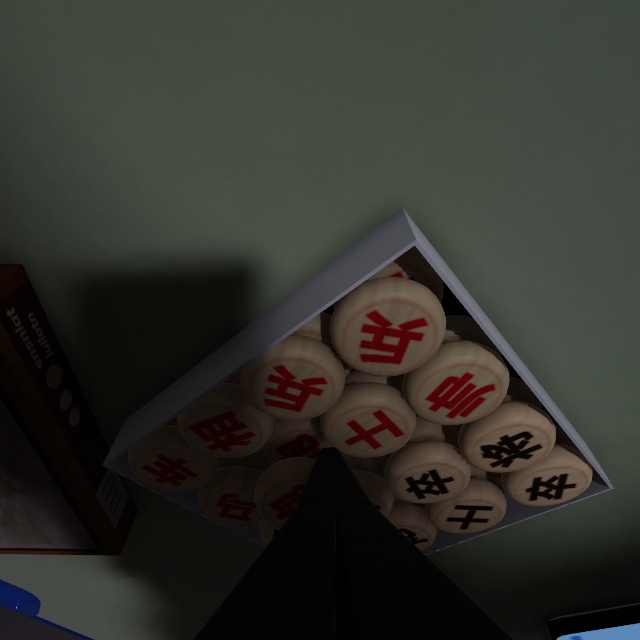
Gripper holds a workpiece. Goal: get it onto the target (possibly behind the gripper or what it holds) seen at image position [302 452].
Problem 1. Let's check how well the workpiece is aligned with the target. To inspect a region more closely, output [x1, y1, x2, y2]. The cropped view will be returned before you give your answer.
[250, 400, 380, 530]
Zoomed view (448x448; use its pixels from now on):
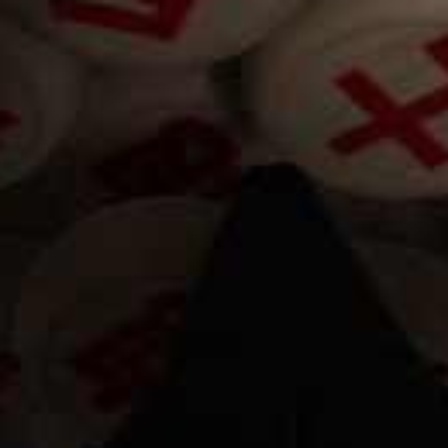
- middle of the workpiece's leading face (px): (172, 293)
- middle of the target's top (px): (180, 180)
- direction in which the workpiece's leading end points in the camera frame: [-0.01, -0.43, 0.90]
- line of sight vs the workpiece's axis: 47°
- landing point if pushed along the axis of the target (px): (177, 207)
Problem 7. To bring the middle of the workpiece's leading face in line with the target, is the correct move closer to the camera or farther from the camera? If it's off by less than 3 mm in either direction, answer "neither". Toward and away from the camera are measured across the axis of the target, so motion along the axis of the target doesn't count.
closer
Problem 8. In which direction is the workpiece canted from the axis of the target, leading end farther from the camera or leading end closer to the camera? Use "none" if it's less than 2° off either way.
farther
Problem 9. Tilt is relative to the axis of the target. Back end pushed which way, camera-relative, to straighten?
Away from the camera.
